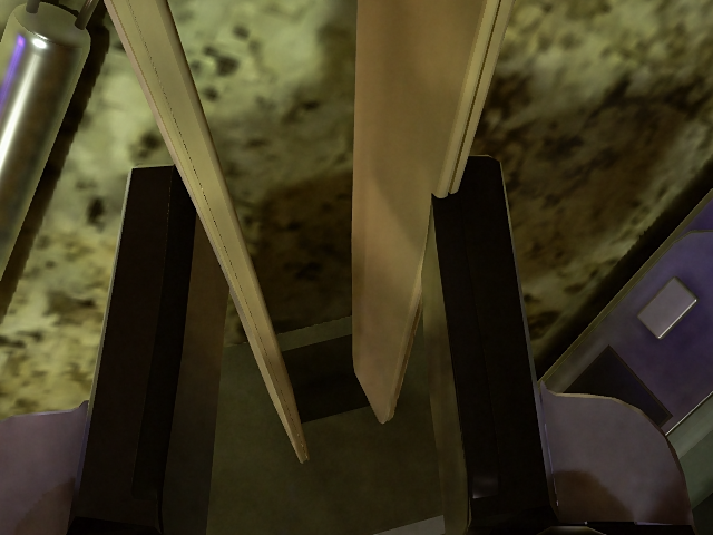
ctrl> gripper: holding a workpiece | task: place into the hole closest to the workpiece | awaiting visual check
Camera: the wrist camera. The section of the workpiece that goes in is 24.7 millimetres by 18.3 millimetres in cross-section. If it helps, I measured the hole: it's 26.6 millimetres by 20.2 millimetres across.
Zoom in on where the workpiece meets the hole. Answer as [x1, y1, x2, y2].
[160, 185, 510, 535]
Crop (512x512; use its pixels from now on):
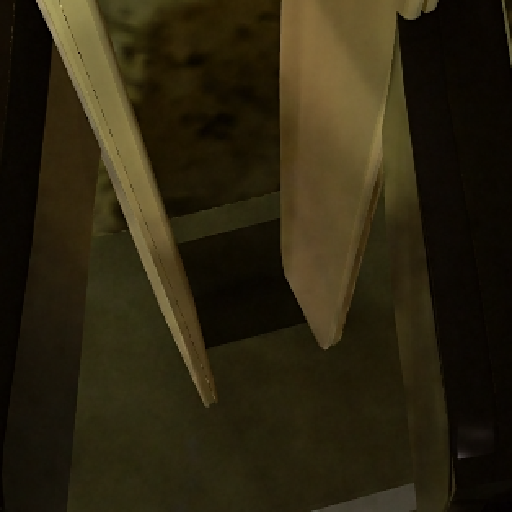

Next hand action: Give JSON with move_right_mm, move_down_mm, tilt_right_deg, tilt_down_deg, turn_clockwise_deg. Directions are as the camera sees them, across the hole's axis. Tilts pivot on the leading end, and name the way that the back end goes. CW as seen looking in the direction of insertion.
{"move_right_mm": -1.3, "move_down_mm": -11.0, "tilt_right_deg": 0, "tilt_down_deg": -4, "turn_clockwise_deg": 11}

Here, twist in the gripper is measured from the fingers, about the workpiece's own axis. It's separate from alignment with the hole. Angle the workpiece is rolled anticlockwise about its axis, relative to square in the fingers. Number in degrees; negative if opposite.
25

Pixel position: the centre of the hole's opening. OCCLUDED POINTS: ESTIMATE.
(245, 281)

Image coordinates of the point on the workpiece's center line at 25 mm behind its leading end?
(248, 305)

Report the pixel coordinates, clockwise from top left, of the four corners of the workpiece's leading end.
(167, 324), (294, 263), (335, 344), (206, 408)

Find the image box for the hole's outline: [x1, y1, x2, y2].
[161, 212, 331, 354]

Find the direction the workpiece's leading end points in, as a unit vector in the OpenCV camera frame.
[-0.01, 0.34, 0.94]

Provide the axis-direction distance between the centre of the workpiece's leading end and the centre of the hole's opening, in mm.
5.4 mm

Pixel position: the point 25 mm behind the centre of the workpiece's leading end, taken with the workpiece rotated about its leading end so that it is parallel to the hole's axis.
(249, 295)

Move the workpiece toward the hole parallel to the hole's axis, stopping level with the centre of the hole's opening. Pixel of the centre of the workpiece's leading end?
(251, 341)

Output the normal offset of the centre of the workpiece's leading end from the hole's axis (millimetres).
11.1 mm
